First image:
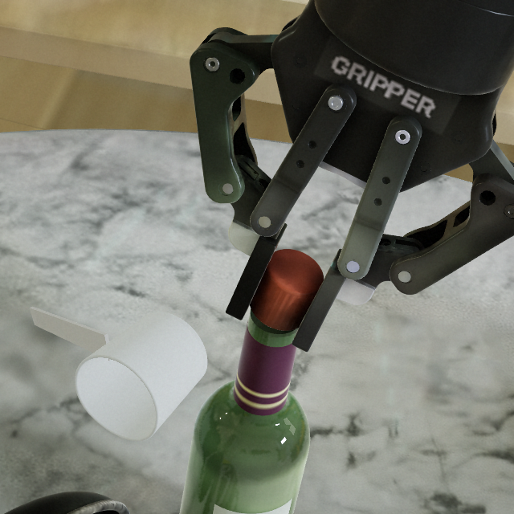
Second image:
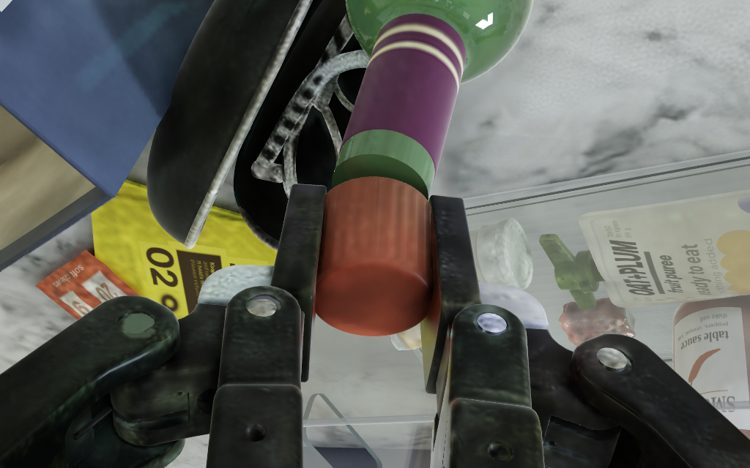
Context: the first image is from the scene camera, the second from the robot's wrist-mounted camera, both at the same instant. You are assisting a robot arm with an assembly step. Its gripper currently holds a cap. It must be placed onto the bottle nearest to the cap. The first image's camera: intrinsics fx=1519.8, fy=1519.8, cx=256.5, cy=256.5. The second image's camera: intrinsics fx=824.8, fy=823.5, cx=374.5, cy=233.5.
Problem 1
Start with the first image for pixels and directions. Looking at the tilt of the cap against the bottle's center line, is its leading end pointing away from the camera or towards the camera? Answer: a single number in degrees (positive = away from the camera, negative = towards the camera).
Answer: 0
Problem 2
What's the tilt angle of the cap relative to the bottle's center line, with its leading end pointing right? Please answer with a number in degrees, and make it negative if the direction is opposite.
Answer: -10
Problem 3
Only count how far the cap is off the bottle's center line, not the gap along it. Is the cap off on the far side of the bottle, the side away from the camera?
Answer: No
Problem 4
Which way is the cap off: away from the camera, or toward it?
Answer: toward
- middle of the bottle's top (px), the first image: [275, 314]
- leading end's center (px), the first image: [277, 307]
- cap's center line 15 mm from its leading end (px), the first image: [289, 282]
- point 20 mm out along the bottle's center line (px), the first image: [282, 279]
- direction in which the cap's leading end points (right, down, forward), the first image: [-0.30, 0.66, 0.69]
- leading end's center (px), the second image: [374, 218]
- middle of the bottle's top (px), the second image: [379, 191]
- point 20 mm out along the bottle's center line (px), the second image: [357, 264]
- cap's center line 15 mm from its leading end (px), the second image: [372, 274]
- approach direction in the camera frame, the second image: [0.21, -0.73, 0.65]
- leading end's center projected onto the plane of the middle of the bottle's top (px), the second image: [381, 197]
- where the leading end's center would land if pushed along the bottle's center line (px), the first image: [275, 317]
